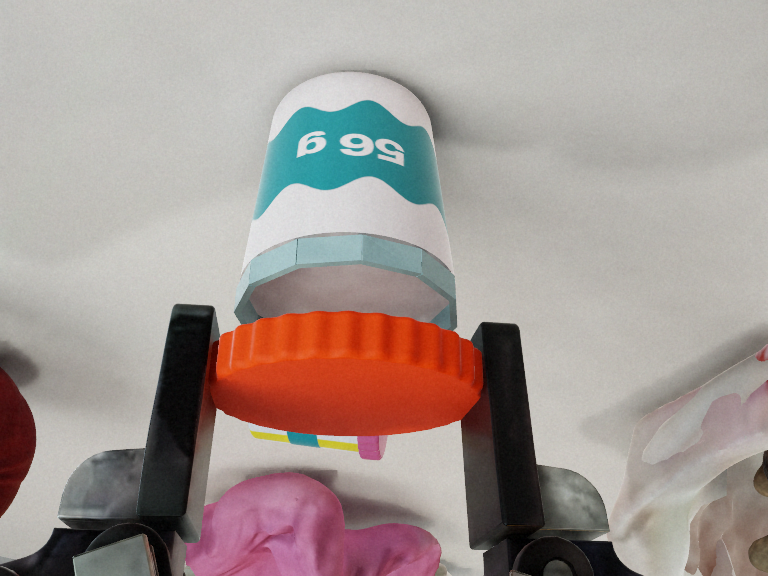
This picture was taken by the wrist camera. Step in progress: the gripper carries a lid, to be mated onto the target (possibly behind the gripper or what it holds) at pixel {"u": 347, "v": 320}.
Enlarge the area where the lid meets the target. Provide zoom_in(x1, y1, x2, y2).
zoom_in(120, 80, 550, 510)
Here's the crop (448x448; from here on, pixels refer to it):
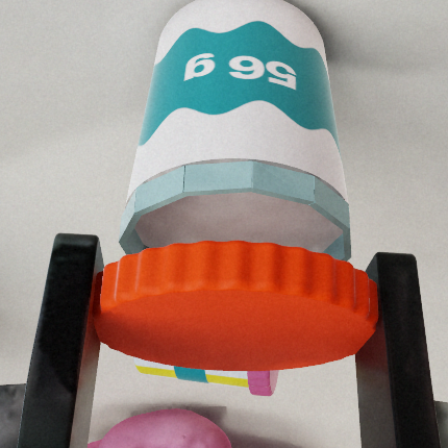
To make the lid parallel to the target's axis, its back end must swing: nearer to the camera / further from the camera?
nearer
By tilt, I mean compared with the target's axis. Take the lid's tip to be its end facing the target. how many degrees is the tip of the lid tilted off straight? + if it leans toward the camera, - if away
+5°
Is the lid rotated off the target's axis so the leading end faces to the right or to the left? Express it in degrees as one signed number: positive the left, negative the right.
0
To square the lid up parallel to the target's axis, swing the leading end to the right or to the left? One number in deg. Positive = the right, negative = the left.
0
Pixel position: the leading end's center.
(236, 295)
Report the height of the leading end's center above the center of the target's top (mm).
12
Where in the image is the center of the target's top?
(237, 250)
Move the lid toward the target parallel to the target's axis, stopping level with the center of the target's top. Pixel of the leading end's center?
(237, 237)
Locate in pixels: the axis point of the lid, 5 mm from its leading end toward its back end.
(235, 322)
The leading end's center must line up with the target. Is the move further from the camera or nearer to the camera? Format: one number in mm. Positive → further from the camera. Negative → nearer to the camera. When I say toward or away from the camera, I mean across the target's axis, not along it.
5
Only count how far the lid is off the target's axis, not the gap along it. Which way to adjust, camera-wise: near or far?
Far.
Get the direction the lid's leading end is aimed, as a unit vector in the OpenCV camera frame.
[0.01, -0.90, 0.43]
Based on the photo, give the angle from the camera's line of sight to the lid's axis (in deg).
71
